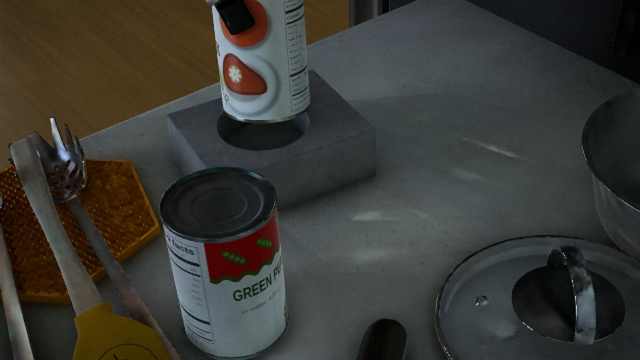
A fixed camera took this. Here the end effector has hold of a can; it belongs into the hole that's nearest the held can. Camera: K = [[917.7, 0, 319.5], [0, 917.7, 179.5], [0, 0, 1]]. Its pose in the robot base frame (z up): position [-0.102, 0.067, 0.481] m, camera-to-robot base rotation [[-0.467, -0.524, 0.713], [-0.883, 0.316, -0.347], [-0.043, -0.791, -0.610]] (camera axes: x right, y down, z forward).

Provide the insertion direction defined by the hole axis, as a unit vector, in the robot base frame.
[0.00, 0.00, -1.00]
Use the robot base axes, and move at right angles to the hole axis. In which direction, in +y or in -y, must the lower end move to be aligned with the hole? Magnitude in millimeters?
7 mm +y
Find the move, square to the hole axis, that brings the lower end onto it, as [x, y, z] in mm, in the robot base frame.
[-5.0, 7.0, 0.0]
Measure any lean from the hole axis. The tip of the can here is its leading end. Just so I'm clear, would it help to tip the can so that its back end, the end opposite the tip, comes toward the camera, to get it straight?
Yes
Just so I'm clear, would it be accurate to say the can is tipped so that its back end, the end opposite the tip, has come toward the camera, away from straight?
No
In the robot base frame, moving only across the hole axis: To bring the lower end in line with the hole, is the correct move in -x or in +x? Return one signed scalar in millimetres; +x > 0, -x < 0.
-5
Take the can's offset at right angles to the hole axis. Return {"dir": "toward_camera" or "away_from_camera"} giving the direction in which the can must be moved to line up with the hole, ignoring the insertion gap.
{"dir": "toward_camera"}
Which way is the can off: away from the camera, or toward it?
away
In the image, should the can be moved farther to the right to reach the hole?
No
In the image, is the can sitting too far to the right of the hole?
Yes
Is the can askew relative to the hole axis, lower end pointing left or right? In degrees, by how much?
1 degree left
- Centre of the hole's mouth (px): (262, 123)
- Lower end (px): (266, 107)
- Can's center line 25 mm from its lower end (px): (264, 79)
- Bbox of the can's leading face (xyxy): [223, 91, 310, 124]
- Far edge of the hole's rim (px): (260, 98)
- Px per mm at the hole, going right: 1.2
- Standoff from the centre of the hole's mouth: 11 mm
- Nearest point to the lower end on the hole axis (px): (261, 112)
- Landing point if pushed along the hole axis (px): (267, 117)
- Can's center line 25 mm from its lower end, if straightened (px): (264, 81)
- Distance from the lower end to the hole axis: 9 mm
